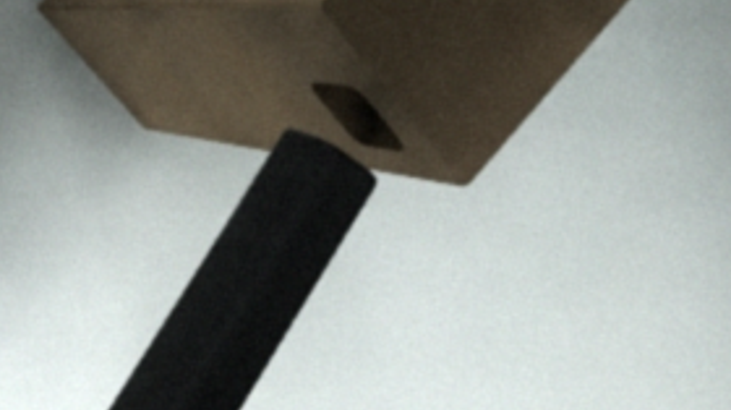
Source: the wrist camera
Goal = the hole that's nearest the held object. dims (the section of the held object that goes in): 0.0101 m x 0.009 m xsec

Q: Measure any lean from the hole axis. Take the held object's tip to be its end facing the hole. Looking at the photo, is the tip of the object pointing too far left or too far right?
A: It's pointing too far left.
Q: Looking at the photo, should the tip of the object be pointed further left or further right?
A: It should be pointed further right.
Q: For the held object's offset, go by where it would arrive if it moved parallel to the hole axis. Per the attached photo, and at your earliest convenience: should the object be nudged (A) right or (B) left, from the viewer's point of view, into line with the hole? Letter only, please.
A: B
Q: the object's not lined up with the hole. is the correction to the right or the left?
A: to the left
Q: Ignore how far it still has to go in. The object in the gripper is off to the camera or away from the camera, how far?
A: To the camera, 5.2 mm.
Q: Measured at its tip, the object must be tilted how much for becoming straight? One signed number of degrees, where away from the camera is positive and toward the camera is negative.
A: +10°
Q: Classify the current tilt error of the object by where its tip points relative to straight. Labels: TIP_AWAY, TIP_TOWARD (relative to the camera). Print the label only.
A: TIP_TOWARD
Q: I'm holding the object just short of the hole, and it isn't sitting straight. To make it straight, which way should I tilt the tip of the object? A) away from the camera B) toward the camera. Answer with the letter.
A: A
